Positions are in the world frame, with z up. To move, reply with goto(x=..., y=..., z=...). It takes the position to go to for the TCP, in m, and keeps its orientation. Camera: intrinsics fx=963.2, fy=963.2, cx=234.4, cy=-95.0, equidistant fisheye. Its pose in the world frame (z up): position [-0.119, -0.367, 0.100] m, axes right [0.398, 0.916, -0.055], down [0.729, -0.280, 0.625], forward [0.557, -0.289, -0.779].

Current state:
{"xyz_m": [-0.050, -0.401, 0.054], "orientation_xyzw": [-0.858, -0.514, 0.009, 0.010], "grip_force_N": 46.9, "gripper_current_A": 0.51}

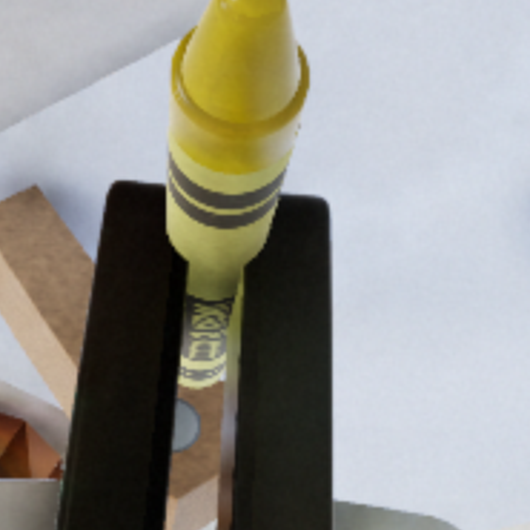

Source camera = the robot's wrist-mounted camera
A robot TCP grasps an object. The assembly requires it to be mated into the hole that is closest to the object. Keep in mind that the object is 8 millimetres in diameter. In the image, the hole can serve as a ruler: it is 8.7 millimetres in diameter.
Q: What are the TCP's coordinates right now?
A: [-0.050, -0.401, 0.054]
